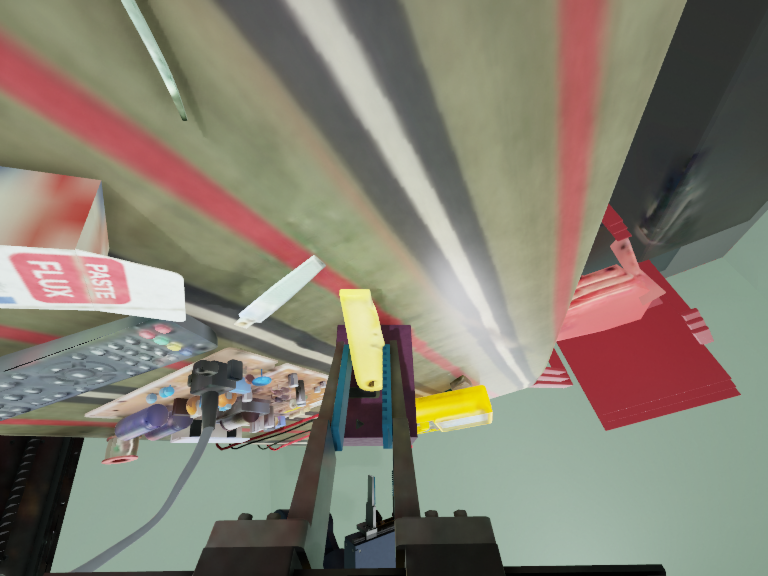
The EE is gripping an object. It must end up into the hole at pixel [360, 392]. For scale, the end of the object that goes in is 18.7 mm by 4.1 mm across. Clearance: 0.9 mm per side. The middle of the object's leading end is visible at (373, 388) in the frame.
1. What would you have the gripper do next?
Tilt the object's back end 4 degrees right and 12 degrees toward the bottom of the picture, pivoting on its leading end. Move the object 0.86 cm left and 0.07 cm toward the bottom of the picture. Then guide it straight in.
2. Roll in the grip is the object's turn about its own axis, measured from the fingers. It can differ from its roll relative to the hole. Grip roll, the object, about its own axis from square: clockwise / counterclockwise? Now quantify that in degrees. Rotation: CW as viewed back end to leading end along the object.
counterclockwise, 1 degree
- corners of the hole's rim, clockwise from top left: (344, 388), (376, 387), (376, 397), (343, 397)
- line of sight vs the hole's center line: 14 degrees
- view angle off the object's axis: 27 degrees
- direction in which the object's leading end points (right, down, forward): [0.06, 0.69, 0.72]
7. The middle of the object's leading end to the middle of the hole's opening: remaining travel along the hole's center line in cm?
Can't tell exactly when looking along the axis: about 0.00 to 2.00 cm. A look from the side would help.
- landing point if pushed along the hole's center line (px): (373, 391)
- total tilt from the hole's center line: 12 degrees
